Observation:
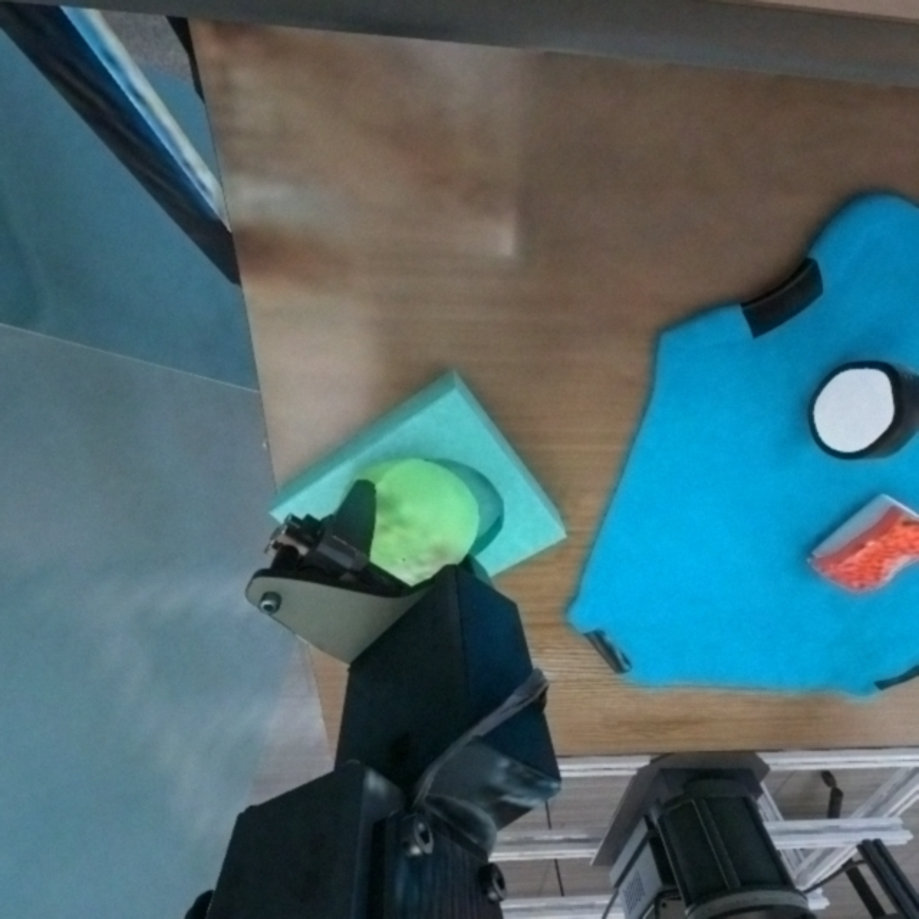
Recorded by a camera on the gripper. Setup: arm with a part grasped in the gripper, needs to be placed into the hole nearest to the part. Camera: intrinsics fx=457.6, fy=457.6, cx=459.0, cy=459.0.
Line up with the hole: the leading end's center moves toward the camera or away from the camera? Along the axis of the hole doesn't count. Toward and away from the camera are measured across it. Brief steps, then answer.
Leading end at (407, 517), hole at (434, 519)
Gap along the axis ≈ 7.2 mm
Pushed straight in, it lands at (408, 508)
Its miss has a component of 10.6 px toward the camera
Scale that way ≈ 1.68 px/mm
Offset = 10.6 / 1.68 = 6.3 mm
=> away
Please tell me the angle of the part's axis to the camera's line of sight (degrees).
38
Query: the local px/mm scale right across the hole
2.1
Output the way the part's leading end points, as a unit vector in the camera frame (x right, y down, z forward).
[-0.02, -0.51, 0.86]
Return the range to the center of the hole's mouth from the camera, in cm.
22.1 cm
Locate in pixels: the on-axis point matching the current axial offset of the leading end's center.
(434, 529)
